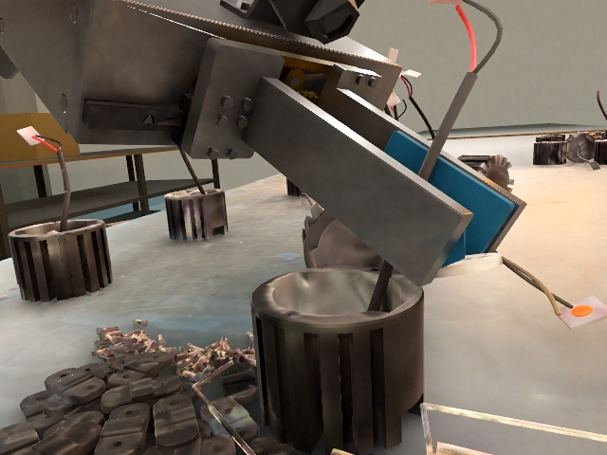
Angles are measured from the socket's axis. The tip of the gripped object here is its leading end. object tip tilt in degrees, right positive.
10
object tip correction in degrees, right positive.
-10
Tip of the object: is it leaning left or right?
Right.
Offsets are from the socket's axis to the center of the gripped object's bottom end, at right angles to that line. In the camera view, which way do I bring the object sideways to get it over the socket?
To the left
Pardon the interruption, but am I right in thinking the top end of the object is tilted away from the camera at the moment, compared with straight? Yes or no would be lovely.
Yes
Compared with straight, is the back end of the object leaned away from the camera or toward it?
Away from the camera
